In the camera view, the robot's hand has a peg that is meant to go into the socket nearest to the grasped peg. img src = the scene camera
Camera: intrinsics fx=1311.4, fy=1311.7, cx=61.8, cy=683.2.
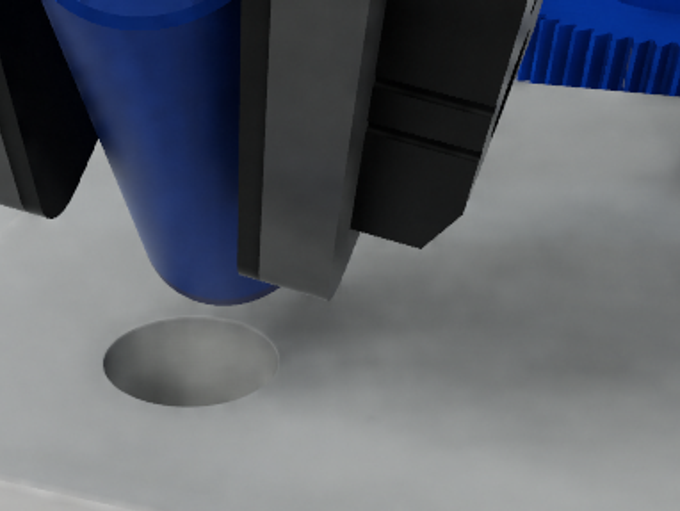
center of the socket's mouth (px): [190, 358]
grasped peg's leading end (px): [230, 219]
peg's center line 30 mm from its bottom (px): [193, 54]
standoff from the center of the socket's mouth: 13.0 mm
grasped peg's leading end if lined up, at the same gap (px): [191, 230]
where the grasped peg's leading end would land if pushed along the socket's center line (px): [226, 347]

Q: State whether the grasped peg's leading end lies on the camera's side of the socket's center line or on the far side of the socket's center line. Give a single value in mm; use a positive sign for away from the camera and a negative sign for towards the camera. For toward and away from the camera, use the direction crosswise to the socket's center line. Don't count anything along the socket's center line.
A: +2.0

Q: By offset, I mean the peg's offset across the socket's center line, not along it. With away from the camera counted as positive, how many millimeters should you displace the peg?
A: -2.0 mm

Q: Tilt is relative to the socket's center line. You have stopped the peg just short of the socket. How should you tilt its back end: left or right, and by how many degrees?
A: Right, 6.0°

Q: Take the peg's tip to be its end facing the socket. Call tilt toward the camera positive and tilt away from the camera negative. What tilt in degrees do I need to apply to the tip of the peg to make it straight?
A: +44.4°
